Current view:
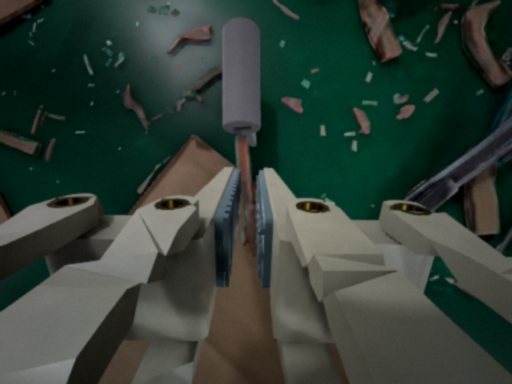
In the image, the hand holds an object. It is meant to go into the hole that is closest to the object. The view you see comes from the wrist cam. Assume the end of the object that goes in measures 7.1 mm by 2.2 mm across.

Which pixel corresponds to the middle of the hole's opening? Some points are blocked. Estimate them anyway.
(241, 128)

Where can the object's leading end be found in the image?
(241, 134)

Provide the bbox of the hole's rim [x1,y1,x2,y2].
[231, 126, 251, 130]

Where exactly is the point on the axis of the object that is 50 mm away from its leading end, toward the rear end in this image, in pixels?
(252, 239)

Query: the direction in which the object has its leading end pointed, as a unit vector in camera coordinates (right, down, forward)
[-0.11, -0.99, 0.06]

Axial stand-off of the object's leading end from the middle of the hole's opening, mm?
2.2 mm

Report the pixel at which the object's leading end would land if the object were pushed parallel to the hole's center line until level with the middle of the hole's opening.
(240, 129)

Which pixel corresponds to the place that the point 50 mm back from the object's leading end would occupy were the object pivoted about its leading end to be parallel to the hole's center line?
(241, 240)

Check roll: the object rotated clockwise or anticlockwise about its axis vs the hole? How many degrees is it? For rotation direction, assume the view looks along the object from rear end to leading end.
Hard to tell from this view: somewhere between 11 deg clockwise and 21 deg anticlockwise. A closer look or another angle would help.

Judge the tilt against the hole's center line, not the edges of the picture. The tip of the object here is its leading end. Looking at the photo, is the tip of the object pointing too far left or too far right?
It's pointing too far left.

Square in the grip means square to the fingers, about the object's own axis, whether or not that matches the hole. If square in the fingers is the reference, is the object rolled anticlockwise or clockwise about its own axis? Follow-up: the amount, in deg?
Unclear from this view: somewhere between 18 deg clockwise and 14 deg anticlockwise. I'd look again from closer, or from another side.
